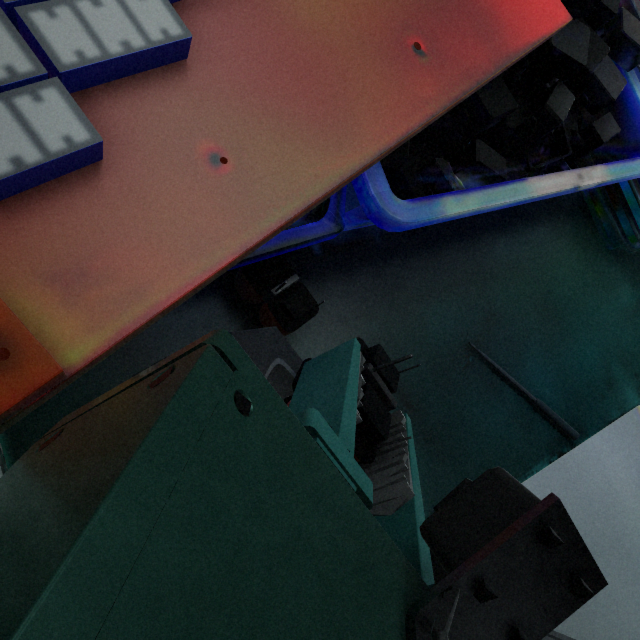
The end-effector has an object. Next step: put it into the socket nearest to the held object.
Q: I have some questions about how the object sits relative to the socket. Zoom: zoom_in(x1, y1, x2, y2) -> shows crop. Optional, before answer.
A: zoom_in(150, 320, 470, 640)
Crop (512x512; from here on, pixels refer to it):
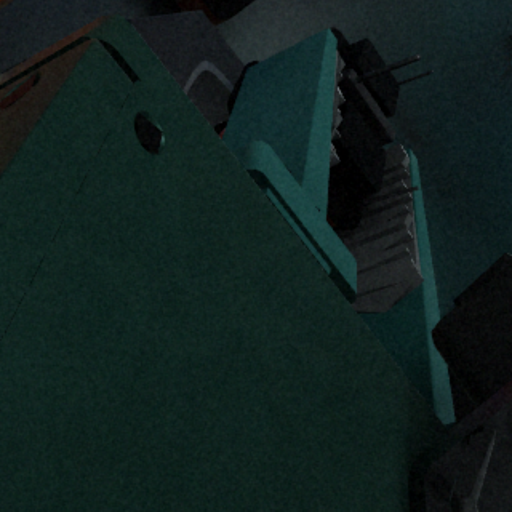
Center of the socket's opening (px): (208, 160)
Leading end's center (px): (252, 151)
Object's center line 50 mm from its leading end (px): (415, 93)
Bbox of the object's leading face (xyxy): [186, 56, 302, 265]
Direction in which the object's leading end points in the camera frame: [-0.79, 0.38, 0.48]
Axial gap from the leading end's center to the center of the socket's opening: 12.7 mm
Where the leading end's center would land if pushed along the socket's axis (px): (216, 164)
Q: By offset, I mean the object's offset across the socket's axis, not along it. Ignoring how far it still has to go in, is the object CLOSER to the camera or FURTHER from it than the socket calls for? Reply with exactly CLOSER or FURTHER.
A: FURTHER
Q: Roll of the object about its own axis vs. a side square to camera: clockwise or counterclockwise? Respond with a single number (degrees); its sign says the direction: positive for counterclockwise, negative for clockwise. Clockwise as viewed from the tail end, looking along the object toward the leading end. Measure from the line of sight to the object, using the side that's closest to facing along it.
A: 32
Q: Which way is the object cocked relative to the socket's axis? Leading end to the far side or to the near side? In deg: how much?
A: Far side, 1 deg
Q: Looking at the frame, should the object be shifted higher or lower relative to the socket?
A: Higher
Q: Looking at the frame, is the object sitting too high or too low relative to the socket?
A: Too low
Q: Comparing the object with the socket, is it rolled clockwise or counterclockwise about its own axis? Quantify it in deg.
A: Clockwise, 2 deg
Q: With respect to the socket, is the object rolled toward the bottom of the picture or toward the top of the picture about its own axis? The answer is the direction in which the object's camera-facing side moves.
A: Up
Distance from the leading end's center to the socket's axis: 3.5 mm
